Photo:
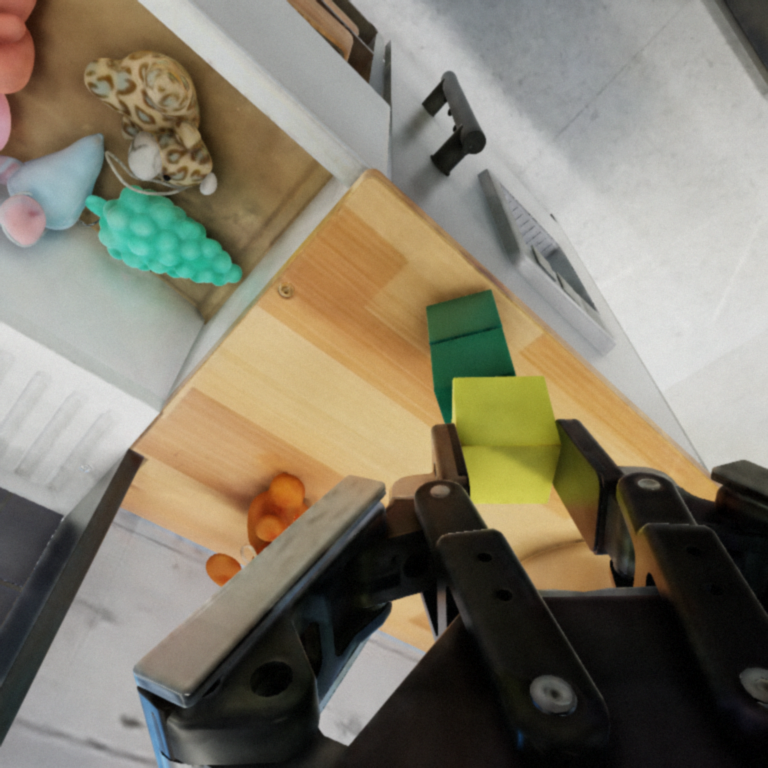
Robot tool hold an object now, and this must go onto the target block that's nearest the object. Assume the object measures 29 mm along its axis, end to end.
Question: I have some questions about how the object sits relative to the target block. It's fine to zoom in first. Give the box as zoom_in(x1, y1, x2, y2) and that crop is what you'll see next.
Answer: zoom_in(400, 280, 640, 520)
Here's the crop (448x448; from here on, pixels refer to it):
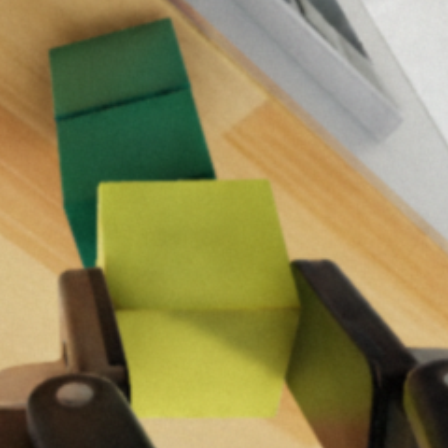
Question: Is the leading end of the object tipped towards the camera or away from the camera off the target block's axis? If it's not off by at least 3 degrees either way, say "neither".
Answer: towards
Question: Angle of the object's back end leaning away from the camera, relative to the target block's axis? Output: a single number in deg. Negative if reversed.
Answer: +4.5
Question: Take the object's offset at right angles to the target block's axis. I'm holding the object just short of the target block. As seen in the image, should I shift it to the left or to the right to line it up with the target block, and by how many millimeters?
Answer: To the left, 4.8 mm
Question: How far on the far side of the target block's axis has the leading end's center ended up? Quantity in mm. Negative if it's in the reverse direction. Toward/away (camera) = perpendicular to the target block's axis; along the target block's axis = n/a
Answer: -9.4
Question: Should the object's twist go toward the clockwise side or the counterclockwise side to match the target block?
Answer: counterclockwise
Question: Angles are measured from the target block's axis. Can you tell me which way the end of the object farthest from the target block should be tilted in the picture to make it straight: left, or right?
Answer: Right
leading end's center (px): x=177, y=237
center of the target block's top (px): x=153, y=246
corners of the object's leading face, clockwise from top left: x=98, y=180, x=269, y=177, x=250, y=288, x=95, y=290
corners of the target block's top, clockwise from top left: x=61, y=207, x=215, y=170, x=240, y=282, x=97, y=313
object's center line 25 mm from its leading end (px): x=193, y=346
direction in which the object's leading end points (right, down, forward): [0.04, -0.69, 0.73]
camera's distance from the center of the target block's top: 20.5 cm
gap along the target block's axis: 9.4 mm
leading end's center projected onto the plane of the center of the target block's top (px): x=170, y=204
